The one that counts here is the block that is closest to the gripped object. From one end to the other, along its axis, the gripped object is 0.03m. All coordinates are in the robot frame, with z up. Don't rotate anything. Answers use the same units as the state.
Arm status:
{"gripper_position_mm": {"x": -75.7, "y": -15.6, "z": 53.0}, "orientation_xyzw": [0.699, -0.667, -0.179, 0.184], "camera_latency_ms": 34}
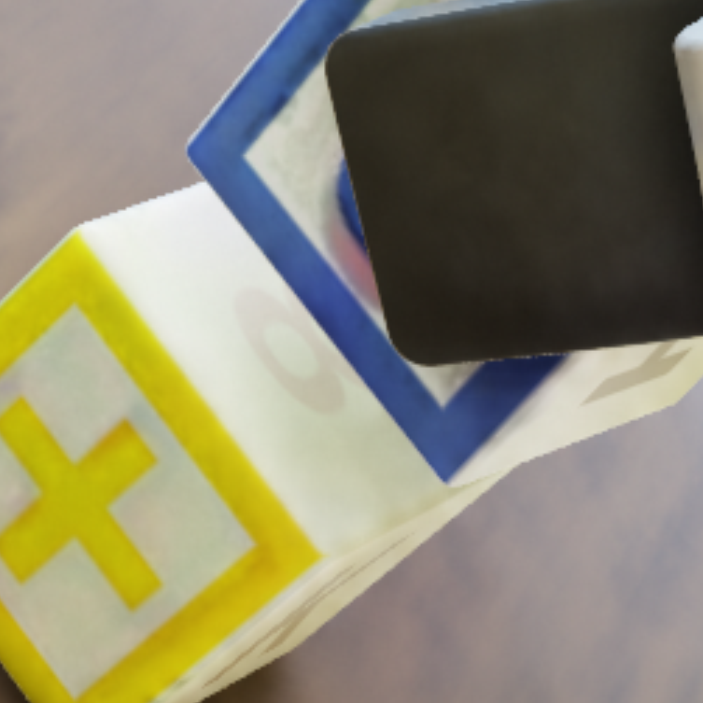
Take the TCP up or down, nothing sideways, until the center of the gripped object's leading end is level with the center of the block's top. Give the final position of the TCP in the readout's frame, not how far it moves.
{"x": -75.7, "y": -15.6, "z": 42.6}
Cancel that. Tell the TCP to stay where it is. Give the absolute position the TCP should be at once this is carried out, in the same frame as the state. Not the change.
{"x": -75.7, "y": -15.6, "z": 53.0}
